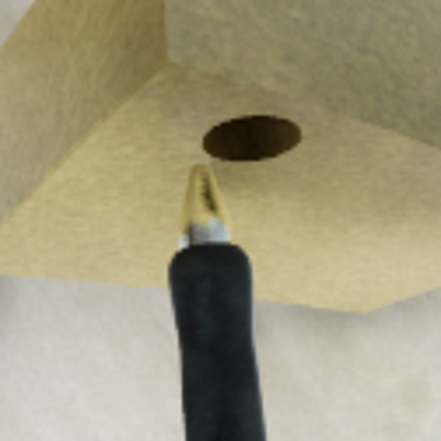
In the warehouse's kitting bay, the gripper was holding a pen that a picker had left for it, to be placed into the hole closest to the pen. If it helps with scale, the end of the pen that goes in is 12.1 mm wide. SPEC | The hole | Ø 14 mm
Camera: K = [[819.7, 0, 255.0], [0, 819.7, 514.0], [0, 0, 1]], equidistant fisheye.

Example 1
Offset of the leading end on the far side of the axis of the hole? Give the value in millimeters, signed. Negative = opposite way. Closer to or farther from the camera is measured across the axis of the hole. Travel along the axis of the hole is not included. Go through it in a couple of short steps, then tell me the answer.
Leading end at (200, 166), hole at (251, 139)
Gap along the axis ≈ 0.2 mm
Pushed straight in, it lands at (200, 165)
Its miss has a component of 20.5 px to the far side
Scale that way ≈ 3.06 px/mm
Offset = 20.5 / 3.06 = 6.7 mm
=> 6.7

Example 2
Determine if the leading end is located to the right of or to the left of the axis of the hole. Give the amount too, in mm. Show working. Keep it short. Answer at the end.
Leading end at (200, 166), hole at (251, 139)
Gap along the axis ≈ 0.2 mm
Pushed straight in, it lands at (200, 165)
Its miss has a component of 54.0 px left
Scale that way ≈ 7.0 px/mm
Offset = 54.0 / 7.0 = 7.7 mm
=> left, 7.7 mm
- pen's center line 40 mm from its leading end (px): (225, 433)
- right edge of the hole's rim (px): (302, 135)
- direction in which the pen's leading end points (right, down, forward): [-0.10, -1.00, 0.01]
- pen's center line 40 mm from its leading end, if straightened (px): (225, 432)
